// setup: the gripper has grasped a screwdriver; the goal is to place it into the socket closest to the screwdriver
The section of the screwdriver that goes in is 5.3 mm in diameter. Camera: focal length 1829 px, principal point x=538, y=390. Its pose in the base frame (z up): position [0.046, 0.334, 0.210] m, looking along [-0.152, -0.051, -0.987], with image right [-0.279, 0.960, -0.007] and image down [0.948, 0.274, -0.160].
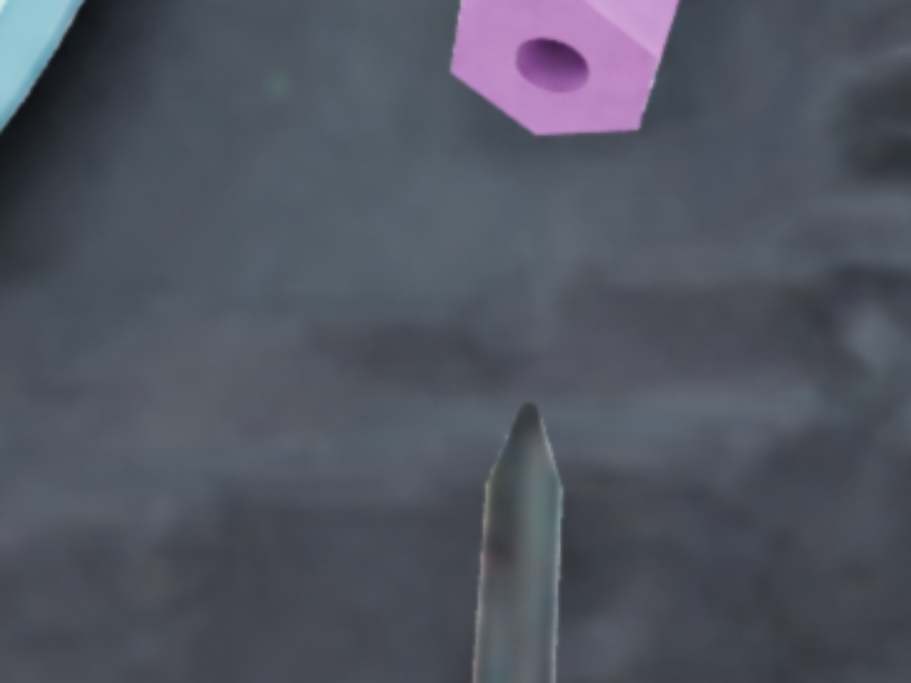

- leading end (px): x=528, y=408
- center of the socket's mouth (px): x=551, y=65
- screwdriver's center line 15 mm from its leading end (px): x=518, y=585
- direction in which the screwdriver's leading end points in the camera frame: [0.04, -0.80, 0.61]
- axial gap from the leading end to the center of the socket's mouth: 28.9 mm
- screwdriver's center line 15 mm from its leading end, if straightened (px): x=470, y=590
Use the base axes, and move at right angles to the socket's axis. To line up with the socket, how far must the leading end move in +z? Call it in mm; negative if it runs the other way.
2.8
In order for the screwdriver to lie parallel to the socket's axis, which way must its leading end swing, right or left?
right
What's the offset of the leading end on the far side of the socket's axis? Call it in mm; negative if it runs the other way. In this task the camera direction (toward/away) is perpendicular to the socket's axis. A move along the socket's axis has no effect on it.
2.4
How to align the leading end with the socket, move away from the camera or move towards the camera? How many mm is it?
2.4 mm towards
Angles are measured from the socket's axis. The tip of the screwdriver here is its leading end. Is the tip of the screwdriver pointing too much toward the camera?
No
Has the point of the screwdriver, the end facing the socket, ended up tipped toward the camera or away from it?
Away from it
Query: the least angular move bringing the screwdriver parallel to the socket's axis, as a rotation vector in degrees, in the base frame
[4, 7, -11]
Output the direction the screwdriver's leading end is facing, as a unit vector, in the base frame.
[-0.86, -0.21, -0.47]
